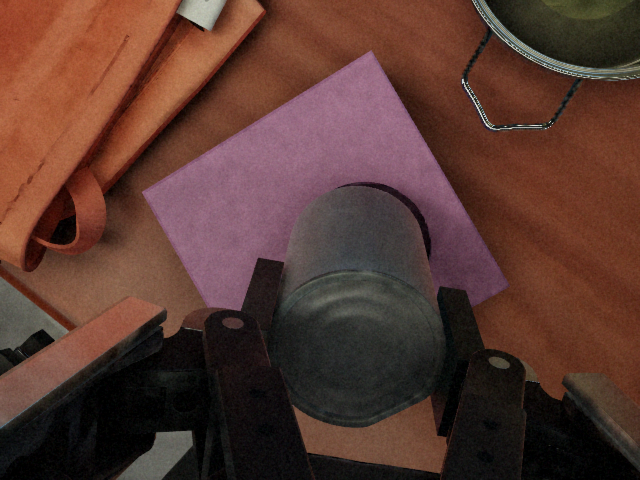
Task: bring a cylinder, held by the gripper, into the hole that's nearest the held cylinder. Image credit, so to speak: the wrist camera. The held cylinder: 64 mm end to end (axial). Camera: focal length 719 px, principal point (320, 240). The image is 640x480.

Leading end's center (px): (356, 249)
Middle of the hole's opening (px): (364, 248)
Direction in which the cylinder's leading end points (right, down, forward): [0.05, -0.38, 0.92]
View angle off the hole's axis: 4.5°
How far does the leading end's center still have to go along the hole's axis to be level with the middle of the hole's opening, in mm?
Hard to tell from nearly end-on: probably 0 to 19 mm. A side view would help.
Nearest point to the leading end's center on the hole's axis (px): (362, 249)
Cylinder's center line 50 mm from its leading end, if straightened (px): (341, 258)
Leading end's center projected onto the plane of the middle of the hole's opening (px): (357, 247)
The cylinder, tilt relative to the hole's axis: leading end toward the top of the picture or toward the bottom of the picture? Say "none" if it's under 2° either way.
Up
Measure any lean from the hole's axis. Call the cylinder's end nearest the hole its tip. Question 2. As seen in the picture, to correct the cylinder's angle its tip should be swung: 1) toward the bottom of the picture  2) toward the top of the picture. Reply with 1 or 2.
1
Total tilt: 20.5°
